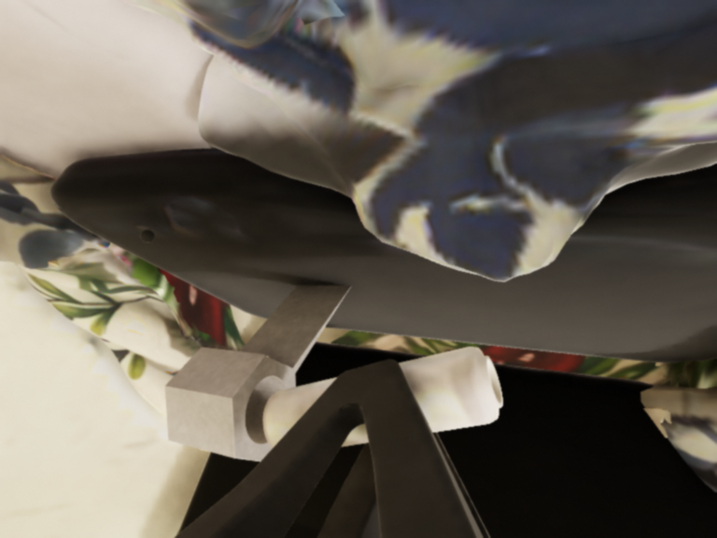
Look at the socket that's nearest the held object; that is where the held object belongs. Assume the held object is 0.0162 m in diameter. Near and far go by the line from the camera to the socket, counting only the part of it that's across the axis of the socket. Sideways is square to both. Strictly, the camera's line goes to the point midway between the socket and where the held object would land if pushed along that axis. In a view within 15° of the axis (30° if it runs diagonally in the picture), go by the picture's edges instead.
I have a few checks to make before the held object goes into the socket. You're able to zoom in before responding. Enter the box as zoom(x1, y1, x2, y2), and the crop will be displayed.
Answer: zoom(150, 178, 510, 538)
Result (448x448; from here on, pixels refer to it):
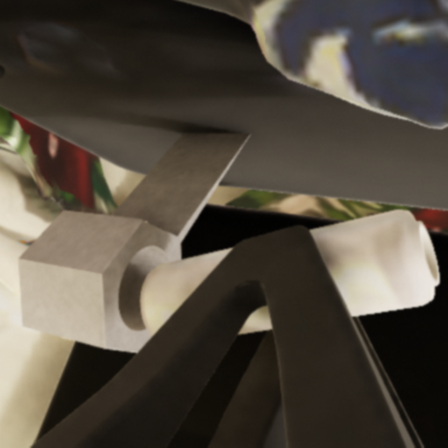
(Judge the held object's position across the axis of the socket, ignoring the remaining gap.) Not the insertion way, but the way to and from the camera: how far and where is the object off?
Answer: 4 mm too close to the camera
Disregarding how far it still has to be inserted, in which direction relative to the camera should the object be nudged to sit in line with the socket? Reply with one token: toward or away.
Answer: away
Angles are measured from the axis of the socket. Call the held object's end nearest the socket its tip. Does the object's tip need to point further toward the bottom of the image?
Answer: No
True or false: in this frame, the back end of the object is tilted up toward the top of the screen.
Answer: True
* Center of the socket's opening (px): (146, 287)
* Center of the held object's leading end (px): (157, 305)
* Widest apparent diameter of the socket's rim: 87 px
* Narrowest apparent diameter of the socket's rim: 50 px
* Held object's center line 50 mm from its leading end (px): (383, 261)
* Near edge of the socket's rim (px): (120, 281)
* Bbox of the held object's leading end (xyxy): [135, 270, 178, 342]
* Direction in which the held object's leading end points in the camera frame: [-0.87, 0.30, 0.39]
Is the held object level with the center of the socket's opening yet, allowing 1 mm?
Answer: No
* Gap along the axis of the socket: 7 mm
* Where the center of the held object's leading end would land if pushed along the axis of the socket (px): (131, 299)
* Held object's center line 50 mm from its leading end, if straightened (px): (392, 354)
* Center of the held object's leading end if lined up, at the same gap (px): (173, 292)
